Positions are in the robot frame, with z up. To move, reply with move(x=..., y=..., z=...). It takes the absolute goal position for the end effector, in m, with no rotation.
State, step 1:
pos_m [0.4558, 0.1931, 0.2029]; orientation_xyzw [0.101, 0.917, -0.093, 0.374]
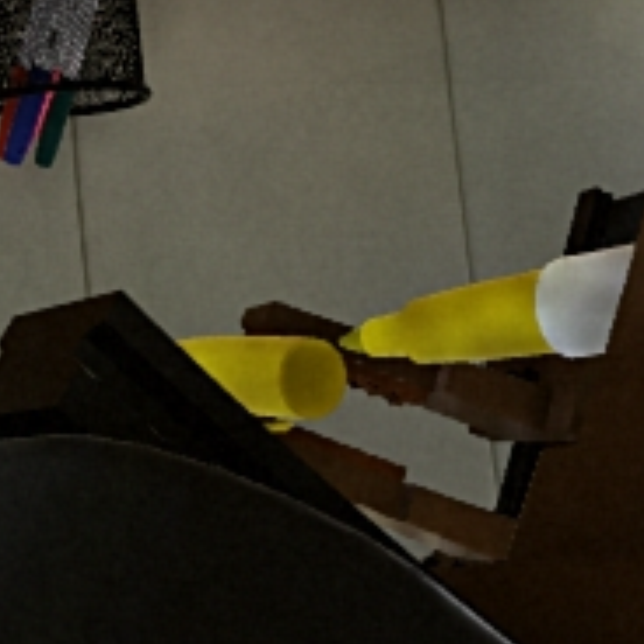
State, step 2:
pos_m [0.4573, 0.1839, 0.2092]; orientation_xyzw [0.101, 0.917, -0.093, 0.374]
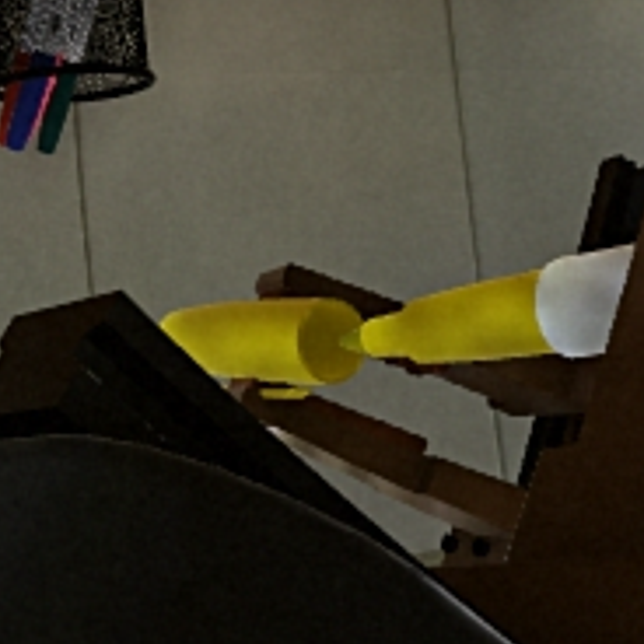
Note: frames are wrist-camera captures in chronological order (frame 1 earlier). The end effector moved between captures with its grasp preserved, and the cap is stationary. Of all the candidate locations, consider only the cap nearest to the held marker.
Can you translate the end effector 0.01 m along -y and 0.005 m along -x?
move(x=0.4523, y=0.1739, z=0.2092)
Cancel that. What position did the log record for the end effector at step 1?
[0.4558, 0.1931, 0.2029]
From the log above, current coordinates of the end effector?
[0.4573, 0.1839, 0.2092]
